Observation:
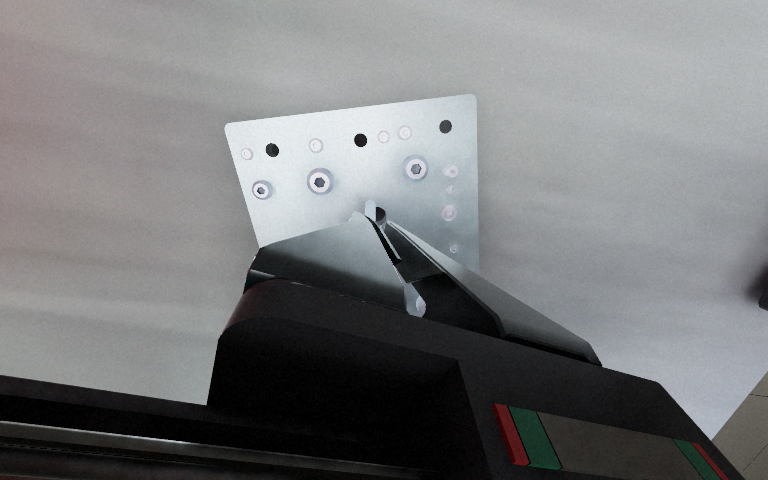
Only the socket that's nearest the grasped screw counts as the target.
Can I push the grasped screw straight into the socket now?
No. Swing the grasped screw's tail end 2° right and 20° up in the image, pivoting on its leading end. Move the grasped screw 3 mm right and 7 mm down in the image. Then push it straight in.
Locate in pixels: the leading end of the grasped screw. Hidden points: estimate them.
[370, 203]
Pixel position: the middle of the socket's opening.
[376, 216]
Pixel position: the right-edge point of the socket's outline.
[386, 216]
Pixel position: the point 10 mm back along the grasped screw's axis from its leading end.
[370, 215]
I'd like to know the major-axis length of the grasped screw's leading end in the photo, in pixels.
10 px
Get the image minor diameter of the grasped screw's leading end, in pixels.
9 px
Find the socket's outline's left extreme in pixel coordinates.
[366, 216]
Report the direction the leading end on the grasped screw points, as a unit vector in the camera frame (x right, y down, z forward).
[-0.02, -0.63, 0.78]
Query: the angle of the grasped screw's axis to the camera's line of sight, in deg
31°
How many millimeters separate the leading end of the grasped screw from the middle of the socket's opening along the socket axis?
Unclear from nearly end-on: about 0 to 8 mm. A side view would help.
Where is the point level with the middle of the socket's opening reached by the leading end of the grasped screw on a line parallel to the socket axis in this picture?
[370, 202]
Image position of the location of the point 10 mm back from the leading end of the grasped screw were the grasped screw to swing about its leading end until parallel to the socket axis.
[370, 208]
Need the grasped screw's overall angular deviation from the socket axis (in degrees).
20°
